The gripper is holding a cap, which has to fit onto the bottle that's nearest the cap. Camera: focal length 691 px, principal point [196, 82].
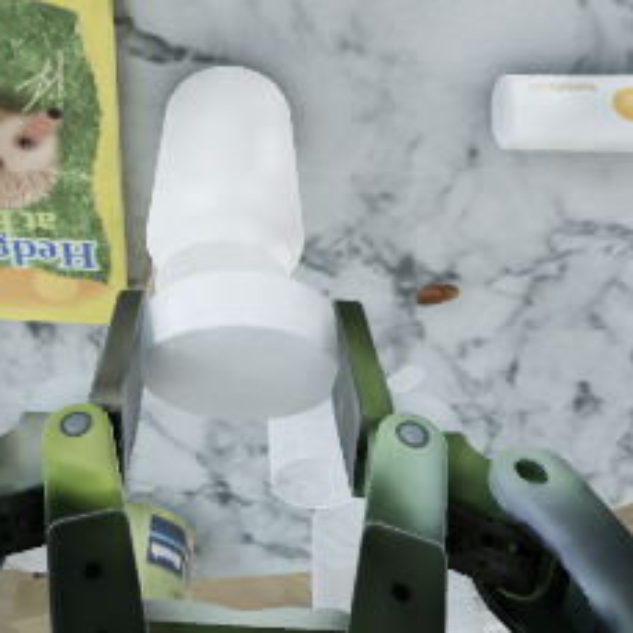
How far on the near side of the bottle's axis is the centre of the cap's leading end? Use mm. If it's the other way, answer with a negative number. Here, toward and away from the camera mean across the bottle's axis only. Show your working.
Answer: Leading end at [239, 325], bottle at [223, 289]
Gap along the axis ≈ 33.7 mm
Pushed straight on, it lands at [239, 228]
Its miss has a component of 61.9 px to the near side
Scale that way ≈ 2.47 px/mm
Offset = 61.9 / 2.47 = 25.1 mm
Answer: 25.1

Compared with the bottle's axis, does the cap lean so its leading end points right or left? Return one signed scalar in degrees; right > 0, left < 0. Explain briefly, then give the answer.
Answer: Leading end at [239, 325]
10 mm back along its center line: [239, 365]
If it were straight, that would be at [239, 361]
The difference has a component of 0.0 px right
At about 4.36 px/mm, that's 0.0 / 4.36 = 0.0 mm
Its rear end leans asin(0.0 / 10) = 0° that way
Answer: 0

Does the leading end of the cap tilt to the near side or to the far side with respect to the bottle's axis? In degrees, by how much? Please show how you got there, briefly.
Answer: Leading end at [239, 325]
10 mm back along its center line: [239, 365]
If it were straight, that would be at [239, 361]
The difference has a component of 4.9 px to the far side
At about 2.8 px/mm, that's 4.9 / 2.8 = 1.8 mm
Its rear end leans asin(1.8 / 10) = 10° that way, so its leading end points to the near side
Answer: Near side, 10°

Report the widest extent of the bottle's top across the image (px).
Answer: 136 px

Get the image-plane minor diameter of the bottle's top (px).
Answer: 95 px

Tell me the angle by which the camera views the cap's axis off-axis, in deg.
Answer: 61°
